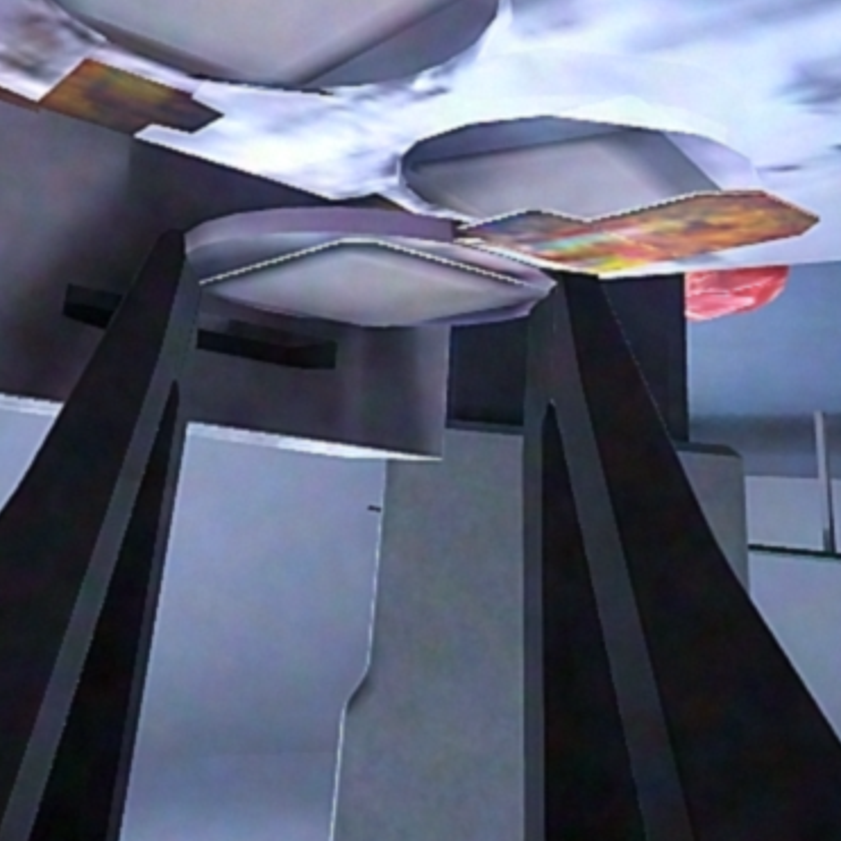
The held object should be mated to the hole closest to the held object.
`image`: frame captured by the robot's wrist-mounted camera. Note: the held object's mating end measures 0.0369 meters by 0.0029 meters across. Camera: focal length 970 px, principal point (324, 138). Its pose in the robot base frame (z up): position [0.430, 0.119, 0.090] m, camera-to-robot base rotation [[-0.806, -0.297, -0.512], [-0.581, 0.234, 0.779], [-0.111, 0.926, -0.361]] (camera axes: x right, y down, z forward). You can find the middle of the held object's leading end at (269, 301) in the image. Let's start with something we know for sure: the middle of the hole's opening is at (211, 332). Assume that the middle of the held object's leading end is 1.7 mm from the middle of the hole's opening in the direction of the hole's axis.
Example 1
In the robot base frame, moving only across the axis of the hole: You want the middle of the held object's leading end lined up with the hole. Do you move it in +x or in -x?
+x
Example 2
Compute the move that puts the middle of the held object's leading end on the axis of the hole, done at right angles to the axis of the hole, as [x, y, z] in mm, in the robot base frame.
[6.7, 0.0, 5.2]
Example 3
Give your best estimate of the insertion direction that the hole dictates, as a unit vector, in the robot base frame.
[0.00, 1.00, 0.00]
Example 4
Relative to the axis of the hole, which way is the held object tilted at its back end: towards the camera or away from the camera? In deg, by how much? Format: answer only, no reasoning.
2 degrees towards
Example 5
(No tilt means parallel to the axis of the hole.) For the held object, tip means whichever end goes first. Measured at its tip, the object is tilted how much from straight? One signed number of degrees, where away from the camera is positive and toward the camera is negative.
+2°
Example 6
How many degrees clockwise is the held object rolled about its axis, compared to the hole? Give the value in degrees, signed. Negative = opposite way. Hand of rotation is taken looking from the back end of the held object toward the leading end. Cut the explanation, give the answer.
0
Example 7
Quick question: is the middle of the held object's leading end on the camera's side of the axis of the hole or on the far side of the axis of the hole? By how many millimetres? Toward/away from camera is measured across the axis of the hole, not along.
8.1 mm to the far side
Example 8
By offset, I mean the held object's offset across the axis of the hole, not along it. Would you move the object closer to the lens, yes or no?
Yes
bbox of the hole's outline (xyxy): [62, 284, 337, 369]
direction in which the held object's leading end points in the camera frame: [-0.56, 0.24, 0.80]
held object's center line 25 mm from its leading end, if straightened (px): (394, 277)
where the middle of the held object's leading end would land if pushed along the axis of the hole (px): (262, 302)
